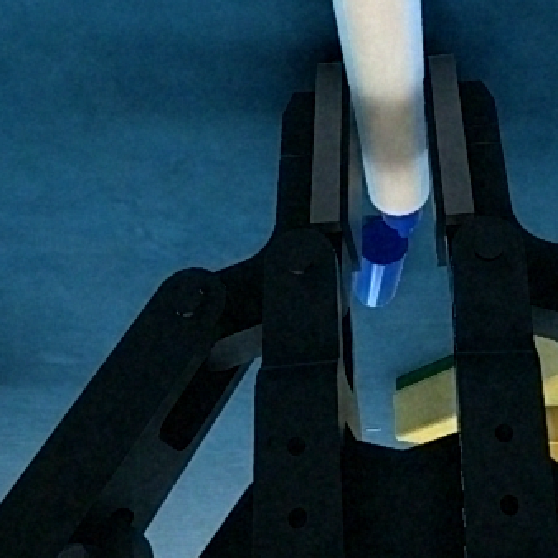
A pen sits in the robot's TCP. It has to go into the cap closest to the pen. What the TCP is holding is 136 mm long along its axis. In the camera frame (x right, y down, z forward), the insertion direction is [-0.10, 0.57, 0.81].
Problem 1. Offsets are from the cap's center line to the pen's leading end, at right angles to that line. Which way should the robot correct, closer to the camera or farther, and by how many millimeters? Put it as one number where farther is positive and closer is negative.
-1.0 mm
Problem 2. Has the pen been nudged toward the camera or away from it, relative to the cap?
Away from it
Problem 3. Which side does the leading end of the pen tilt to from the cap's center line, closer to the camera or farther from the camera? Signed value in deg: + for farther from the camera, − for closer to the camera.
3
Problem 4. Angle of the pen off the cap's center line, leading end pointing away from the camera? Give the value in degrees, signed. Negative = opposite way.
3
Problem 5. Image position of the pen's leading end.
(404, 230)
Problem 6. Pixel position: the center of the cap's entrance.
(382, 241)
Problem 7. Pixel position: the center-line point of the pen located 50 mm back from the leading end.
(391, 123)
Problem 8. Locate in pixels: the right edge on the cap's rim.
(406, 246)
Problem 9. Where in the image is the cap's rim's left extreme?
(358, 237)
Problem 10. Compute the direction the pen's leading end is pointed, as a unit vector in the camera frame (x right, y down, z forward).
[0.05, 0.55, 0.83]
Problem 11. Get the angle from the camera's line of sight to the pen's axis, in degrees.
27°
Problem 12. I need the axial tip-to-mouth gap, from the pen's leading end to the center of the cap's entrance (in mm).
6.5 mm
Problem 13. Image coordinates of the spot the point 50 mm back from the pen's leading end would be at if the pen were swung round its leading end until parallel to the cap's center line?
(427, 118)
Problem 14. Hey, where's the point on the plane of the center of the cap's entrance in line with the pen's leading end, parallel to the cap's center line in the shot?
(401, 241)
